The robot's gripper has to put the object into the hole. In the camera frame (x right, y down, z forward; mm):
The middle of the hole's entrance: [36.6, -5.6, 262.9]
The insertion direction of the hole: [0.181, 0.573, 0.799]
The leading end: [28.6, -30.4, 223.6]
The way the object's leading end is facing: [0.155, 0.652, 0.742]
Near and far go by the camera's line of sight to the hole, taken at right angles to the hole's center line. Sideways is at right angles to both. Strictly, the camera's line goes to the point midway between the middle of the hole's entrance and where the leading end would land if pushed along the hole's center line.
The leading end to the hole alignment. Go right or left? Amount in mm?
Left, 0.5 mm
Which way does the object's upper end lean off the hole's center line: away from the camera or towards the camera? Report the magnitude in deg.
Away, 5.5 degrees
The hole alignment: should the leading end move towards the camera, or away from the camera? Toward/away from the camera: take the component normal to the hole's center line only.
Away
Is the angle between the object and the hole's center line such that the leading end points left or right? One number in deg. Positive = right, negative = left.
-1.5
